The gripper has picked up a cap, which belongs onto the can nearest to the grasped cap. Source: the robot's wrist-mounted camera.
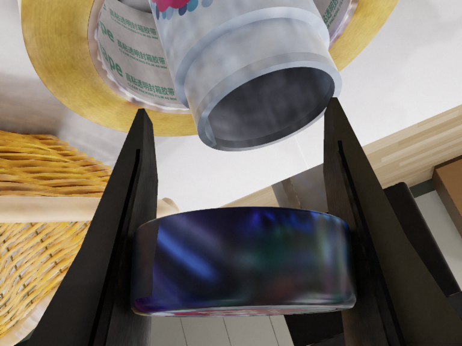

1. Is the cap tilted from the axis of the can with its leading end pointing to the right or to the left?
right
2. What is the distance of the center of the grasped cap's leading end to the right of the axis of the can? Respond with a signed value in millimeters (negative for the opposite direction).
-17.3
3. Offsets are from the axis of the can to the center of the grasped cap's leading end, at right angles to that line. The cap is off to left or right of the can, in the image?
Left
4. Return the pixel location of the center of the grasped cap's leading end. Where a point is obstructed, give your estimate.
[241, 235]
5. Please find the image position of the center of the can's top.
[270, 112]
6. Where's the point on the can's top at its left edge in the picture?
[199, 138]
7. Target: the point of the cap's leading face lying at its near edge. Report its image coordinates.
[219, 206]
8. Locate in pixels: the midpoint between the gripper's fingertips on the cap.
[236, 111]
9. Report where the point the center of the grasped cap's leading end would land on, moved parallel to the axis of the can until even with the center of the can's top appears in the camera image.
[207, 131]
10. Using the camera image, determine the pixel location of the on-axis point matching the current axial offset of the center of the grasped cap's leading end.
[310, 213]
